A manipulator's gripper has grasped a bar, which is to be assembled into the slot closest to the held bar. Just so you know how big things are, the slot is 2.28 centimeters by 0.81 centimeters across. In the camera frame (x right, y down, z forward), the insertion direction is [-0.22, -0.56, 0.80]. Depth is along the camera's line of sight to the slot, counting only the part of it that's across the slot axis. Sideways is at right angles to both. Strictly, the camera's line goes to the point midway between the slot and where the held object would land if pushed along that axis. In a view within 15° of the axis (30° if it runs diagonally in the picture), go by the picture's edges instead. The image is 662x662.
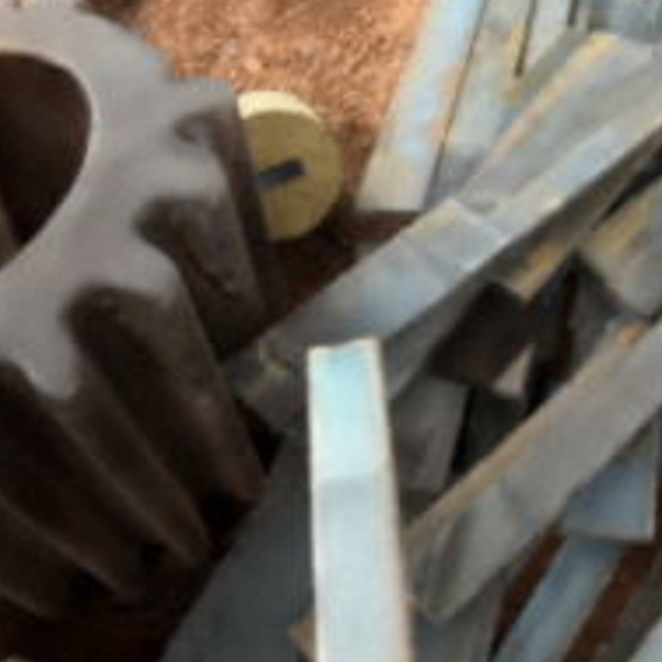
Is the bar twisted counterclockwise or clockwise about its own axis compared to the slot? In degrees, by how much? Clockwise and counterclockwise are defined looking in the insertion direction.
Clockwise, 5°
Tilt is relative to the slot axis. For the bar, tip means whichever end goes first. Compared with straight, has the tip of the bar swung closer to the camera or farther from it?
closer
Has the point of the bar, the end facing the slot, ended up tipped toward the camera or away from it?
Toward the camera
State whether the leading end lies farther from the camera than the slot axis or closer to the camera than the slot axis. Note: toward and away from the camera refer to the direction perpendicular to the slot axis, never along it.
Farther
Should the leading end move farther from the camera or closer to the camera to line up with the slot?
Closer
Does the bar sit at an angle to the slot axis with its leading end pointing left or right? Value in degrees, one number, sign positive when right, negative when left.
13
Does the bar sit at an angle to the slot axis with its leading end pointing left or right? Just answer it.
Right
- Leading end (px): [343, 350]
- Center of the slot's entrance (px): [274, 176]
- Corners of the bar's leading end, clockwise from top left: [306, 350], [377, 336], [381, 349], [310, 362]
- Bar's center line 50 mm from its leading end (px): [355, 500]
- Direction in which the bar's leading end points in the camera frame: [-0.05, -0.74, 0.67]
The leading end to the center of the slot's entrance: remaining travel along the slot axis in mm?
Unclear from this far: roughly 101 to 136 mm. A closer look would settle it.
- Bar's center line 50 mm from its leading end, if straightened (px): [393, 465]
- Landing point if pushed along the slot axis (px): [274, 190]
